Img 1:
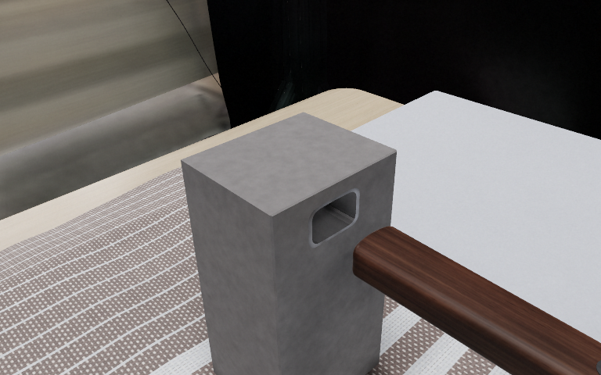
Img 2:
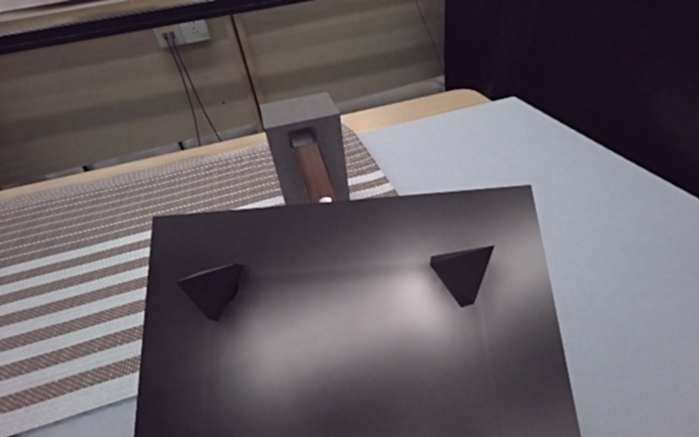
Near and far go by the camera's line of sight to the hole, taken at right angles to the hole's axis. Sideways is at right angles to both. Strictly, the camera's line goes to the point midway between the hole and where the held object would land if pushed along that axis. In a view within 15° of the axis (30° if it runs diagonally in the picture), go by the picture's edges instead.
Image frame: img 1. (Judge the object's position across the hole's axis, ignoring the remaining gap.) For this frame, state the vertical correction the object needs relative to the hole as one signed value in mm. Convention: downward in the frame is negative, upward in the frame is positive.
+2.6 mm

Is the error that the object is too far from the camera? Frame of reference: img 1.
Yes

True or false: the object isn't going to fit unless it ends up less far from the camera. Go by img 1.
True
